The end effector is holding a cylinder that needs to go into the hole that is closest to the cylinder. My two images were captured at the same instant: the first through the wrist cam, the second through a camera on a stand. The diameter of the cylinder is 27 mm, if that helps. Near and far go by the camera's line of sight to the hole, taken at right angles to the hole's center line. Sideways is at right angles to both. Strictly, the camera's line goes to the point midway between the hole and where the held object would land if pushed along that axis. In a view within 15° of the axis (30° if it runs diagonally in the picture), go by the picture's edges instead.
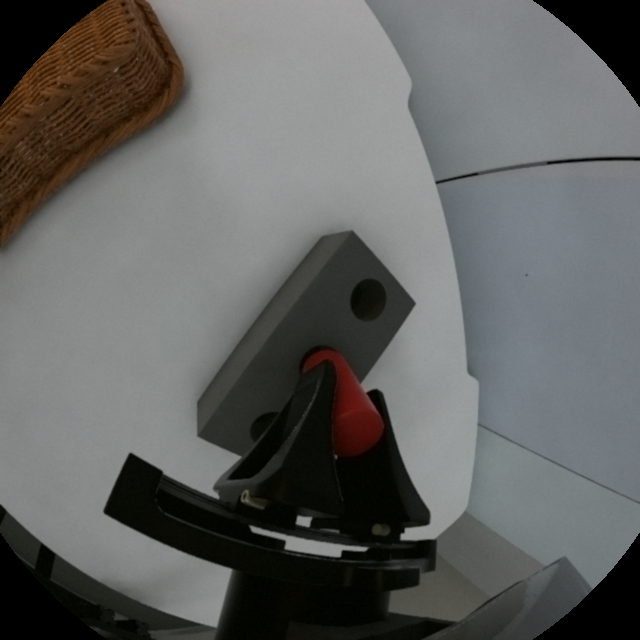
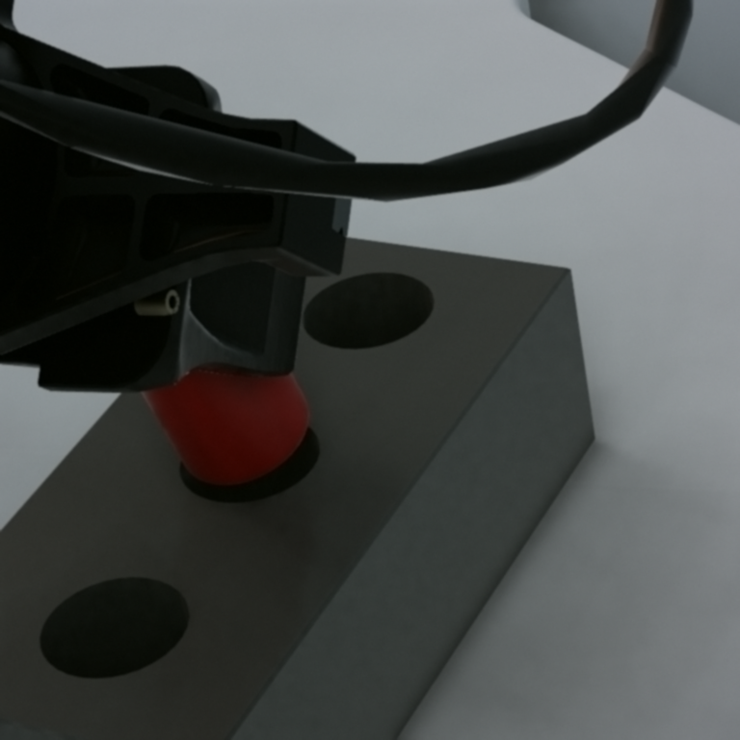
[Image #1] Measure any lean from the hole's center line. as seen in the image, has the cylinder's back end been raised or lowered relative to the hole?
it's been lowered.
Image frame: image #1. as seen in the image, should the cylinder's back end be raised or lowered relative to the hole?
it should be raised.
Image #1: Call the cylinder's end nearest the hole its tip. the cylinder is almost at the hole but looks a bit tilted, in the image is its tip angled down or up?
its tip is angled up.
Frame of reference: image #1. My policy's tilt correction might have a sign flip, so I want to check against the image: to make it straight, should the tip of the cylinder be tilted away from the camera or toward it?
The tip should be tilted toward the camera.
